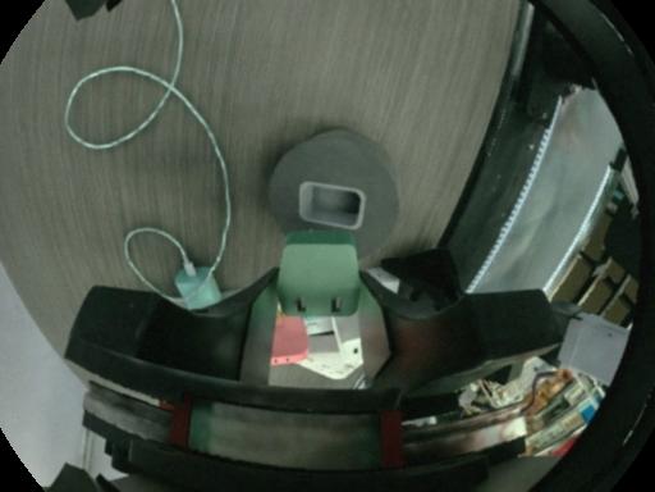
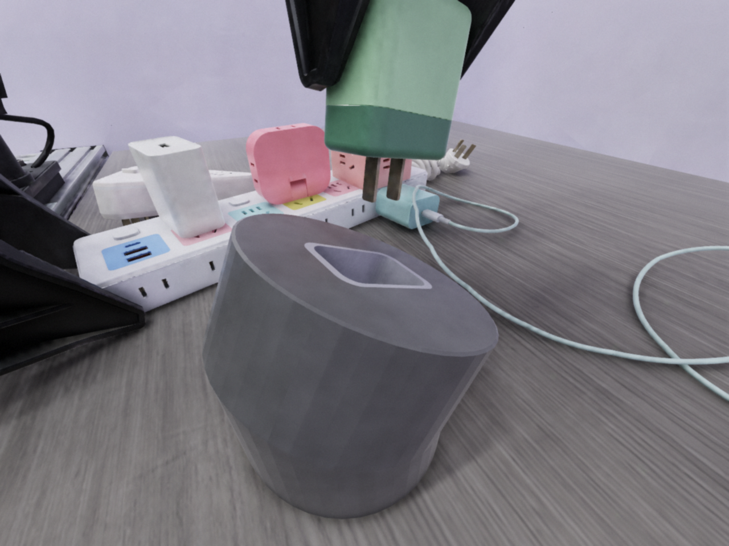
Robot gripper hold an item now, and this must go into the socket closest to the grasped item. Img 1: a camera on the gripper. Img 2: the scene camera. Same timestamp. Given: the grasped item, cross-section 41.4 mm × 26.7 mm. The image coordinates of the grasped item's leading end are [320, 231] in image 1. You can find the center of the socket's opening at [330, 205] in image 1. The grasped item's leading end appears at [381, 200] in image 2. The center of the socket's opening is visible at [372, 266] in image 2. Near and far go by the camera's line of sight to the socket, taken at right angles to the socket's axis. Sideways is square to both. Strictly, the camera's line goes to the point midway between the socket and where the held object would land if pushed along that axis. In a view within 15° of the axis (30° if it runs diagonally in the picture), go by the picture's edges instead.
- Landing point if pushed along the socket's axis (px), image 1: [329, 217]
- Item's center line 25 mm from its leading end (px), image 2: [389, 127]
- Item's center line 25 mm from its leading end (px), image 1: [320, 256]
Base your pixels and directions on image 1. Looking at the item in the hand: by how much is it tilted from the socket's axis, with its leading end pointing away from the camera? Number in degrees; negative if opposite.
0
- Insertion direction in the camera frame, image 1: [0.26, -0.51, 0.82]
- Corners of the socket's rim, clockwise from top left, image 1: [303, 183], [361, 192], [356, 227], [302, 217]
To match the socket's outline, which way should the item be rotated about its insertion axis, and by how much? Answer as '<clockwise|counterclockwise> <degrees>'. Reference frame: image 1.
clockwise 3
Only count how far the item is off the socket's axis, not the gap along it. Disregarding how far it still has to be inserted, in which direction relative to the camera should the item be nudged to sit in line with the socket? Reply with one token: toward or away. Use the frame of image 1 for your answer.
toward
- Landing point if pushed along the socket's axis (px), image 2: [358, 255]
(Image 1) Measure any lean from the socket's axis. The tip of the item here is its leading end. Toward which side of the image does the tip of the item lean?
Left
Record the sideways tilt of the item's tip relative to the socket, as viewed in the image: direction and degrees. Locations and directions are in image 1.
Left, 17°
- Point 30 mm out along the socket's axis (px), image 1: [319, 223]
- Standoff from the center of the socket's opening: 23.4 mm
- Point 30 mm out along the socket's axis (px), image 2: [404, 191]
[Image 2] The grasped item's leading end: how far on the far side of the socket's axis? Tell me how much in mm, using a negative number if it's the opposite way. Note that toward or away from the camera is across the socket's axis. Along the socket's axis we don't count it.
6.6
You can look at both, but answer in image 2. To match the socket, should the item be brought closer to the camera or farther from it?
Closer
